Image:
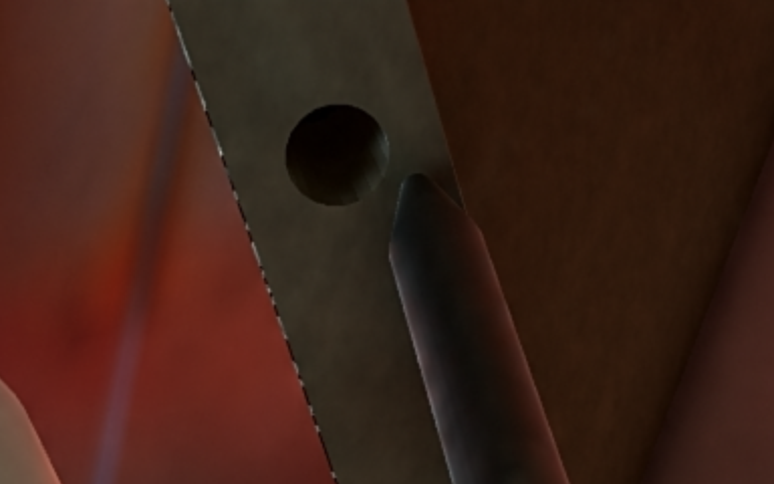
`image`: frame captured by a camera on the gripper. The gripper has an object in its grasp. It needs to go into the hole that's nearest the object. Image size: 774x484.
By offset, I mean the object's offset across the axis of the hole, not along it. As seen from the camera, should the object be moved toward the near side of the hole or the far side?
near
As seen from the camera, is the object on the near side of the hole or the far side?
far
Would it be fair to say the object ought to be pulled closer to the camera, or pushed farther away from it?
pulled
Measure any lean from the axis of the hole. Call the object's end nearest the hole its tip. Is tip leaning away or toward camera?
toward
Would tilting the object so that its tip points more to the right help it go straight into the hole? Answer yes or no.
no
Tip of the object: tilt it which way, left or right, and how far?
4.8° to the left
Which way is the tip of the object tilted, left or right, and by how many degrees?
Right, 4.8 degrees
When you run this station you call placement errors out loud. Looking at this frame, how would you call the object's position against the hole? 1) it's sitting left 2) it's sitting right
2
